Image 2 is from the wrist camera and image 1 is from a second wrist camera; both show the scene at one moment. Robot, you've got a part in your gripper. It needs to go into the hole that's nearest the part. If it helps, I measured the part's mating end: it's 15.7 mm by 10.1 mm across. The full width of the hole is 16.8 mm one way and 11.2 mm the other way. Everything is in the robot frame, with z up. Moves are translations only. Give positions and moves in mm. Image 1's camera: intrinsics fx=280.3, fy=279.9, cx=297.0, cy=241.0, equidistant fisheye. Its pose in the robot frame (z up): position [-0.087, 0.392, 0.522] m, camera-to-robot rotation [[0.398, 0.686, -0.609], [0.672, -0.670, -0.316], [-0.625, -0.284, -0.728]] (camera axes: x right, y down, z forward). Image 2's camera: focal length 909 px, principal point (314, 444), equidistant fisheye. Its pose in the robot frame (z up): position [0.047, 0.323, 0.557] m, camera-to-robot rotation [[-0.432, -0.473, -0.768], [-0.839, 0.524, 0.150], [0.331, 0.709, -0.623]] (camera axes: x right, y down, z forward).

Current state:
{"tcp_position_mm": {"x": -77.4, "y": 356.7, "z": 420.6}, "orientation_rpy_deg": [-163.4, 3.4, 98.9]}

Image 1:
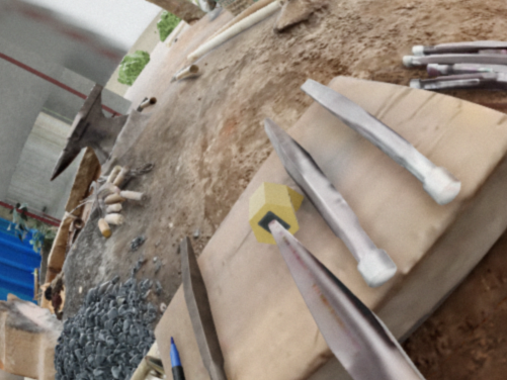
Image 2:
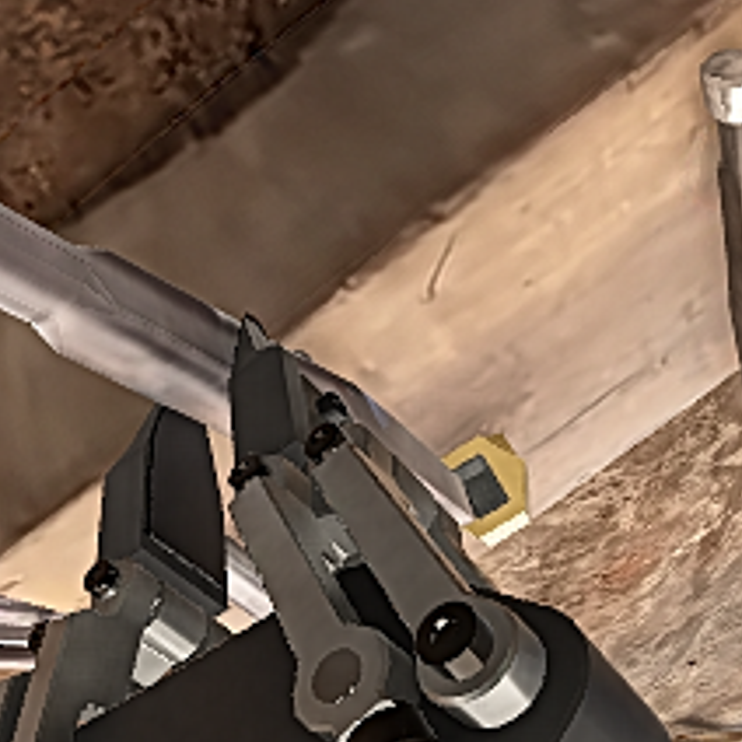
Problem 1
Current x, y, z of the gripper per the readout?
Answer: {"x": -77.4, "y": 356.7, "z": 420.6}
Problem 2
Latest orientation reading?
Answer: [-163.4, 3.4, 98.9]
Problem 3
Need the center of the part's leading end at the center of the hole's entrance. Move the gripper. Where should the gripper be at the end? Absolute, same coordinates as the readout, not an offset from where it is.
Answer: {"x": -93.5, "y": 349.6, "z": 408.9}
